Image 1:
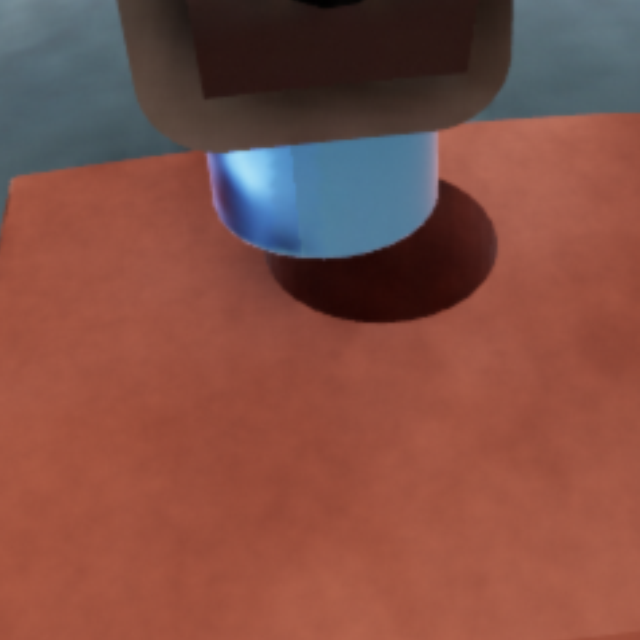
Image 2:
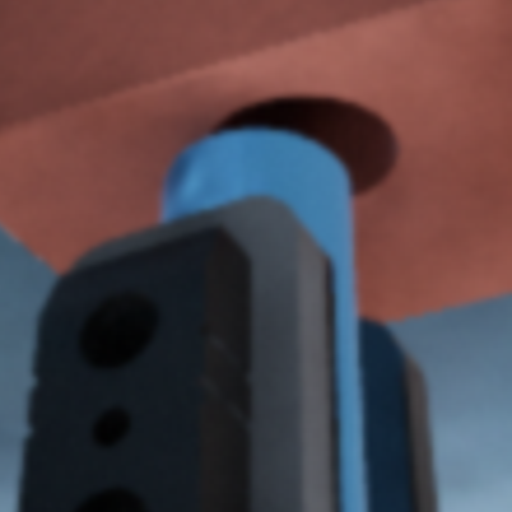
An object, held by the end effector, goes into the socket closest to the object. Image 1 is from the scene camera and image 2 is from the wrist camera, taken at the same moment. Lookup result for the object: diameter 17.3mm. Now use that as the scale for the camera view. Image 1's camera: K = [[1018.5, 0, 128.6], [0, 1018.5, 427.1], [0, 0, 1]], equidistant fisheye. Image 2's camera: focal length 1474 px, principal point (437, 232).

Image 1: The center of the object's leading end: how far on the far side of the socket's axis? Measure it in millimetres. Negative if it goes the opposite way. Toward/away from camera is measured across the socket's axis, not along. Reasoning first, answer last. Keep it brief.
Image 1: leading end at (326, 194), socket at (380, 239)
Image 2: leading end at (257, 187), socket at (301, 154)
Let g be the gap along the axis, d the offset away from image 1's camera, and s the offset to the right in image 1
s ≈ -4.0 mm
In image 1 it looks 3.6 mm out along the axis: 0.76 g + 0.65 d + 0.02 s = 3.6
In image 2 it looks 2.9 mm out along the axis: 0.82 g - 0.55 d - 0.17 s = 2.9
Solving: g = 3.6 mm, d = 1.4 mm
So: 1.4
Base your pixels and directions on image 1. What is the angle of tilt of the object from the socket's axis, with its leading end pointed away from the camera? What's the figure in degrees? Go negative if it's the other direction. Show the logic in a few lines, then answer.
If it were straight, the object would be seen about 52° from end-on
It's seen about 57° from end-on
Its back end leans 57 - 52 = 5° further from the camera, so its leading end points nearer to the camera
So: -5
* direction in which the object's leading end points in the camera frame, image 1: [0.18, 0.69, 0.70]
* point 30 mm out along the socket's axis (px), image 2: (315, 446)
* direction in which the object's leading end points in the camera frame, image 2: [-0.07, -0.80, 0.60]
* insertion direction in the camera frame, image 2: [-0.09, -0.85, 0.52]
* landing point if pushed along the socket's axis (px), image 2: (256, 155)
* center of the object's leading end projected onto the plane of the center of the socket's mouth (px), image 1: (329, 230)
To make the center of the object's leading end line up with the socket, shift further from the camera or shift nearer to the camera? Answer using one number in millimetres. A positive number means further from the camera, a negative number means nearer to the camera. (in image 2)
0.1
